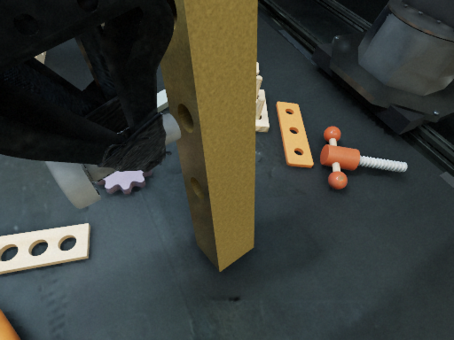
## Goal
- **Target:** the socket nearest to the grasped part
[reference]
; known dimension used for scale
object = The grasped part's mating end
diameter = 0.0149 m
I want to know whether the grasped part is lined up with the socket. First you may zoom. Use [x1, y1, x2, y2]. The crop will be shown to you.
[10, 0, 220, 210]
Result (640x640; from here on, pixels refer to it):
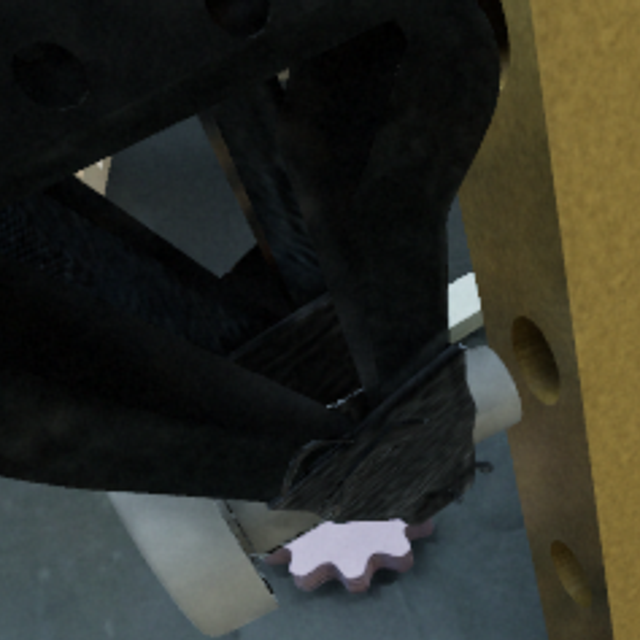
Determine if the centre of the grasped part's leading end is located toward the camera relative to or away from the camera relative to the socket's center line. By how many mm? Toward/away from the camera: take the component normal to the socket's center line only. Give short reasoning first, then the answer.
Leading end at (500, 384), socket at (535, 361)
Gap along the axis ≈ 8.0 mm
Pushed straight in, it lands at (541, 368)
Its miss has a component of 3.5 px toward the camera
Scale that way ≈ 2.33 px/mm
Offset = 3.5 / 2.33 = 1.5 mm
Final answer: 1.5 mm toward
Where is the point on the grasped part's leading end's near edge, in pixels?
(513, 379)
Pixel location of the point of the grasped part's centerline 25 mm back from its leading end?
(359, 447)
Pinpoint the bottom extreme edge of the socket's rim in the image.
(552, 404)
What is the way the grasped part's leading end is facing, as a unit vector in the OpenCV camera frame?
[0.79, -0.46, 0.40]
